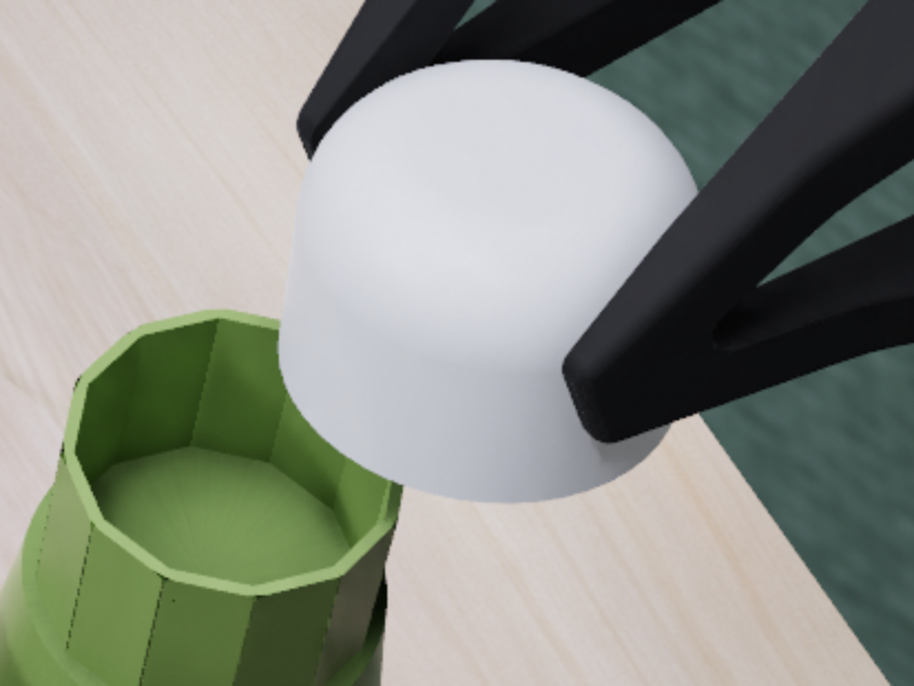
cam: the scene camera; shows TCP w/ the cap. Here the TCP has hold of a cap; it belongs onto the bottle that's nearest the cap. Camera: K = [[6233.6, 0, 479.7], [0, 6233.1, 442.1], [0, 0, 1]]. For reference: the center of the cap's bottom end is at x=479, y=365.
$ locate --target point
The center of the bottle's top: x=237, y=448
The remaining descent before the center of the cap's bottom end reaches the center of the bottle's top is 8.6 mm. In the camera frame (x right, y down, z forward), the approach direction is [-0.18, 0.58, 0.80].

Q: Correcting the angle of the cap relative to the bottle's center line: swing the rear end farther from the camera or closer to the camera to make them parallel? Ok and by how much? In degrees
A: 11° closer

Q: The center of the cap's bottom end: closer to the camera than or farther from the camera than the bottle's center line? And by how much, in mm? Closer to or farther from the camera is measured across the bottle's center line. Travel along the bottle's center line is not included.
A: 12.9 mm farther

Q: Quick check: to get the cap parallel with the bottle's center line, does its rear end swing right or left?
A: Right

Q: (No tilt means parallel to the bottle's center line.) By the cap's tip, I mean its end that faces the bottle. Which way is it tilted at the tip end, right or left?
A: right
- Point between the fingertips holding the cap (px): x=443, y=285
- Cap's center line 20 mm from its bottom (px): x=502, y=222
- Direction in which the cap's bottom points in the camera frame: [-0.12, 0.74, 0.67]
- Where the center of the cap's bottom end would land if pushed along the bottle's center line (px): x=465, y=411
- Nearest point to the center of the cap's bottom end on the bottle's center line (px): x=248, y=402
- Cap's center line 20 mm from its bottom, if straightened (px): x=513, y=252
